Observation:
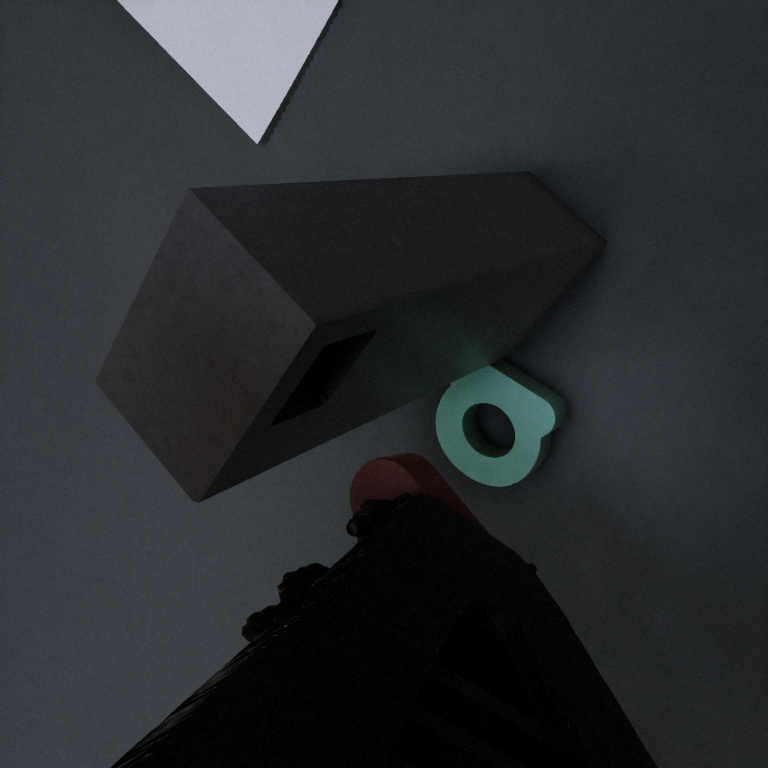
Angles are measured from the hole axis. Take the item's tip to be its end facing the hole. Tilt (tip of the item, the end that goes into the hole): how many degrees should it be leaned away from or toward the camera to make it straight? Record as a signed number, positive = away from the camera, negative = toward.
-6°
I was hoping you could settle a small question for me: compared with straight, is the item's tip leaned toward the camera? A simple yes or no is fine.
No
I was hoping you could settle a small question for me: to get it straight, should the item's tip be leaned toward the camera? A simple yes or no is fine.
Yes
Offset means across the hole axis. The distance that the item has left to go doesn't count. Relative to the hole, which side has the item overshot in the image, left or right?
Left
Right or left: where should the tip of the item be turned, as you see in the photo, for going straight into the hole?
left
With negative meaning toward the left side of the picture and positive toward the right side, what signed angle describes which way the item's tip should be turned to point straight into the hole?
-4°
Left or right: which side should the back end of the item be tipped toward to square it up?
Right
